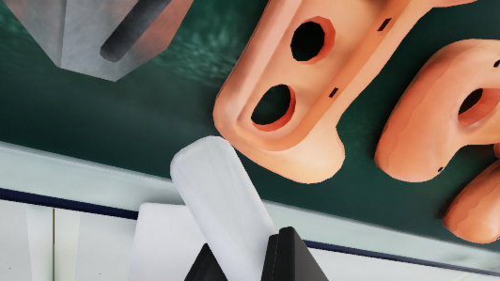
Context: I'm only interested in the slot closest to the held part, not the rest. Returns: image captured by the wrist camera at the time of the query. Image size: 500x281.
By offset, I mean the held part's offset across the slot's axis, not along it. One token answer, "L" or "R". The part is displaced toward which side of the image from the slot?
L
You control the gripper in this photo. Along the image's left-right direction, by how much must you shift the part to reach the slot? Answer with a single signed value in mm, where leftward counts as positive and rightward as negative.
-8.2 mm
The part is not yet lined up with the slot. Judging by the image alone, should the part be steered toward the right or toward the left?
Toward the right
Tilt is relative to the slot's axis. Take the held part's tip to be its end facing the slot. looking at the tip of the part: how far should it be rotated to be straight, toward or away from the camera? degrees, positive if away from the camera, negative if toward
-2°
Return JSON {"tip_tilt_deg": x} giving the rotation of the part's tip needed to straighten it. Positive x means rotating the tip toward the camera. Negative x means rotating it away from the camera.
{"tip_tilt_deg": 2}
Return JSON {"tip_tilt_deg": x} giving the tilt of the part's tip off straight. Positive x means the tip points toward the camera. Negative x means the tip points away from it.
{"tip_tilt_deg": -2}
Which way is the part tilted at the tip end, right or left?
Right
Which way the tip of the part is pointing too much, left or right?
It points too much to the right.
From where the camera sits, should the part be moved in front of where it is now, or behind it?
in front
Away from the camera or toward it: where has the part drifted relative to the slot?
Away from it
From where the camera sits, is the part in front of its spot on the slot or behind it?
behind
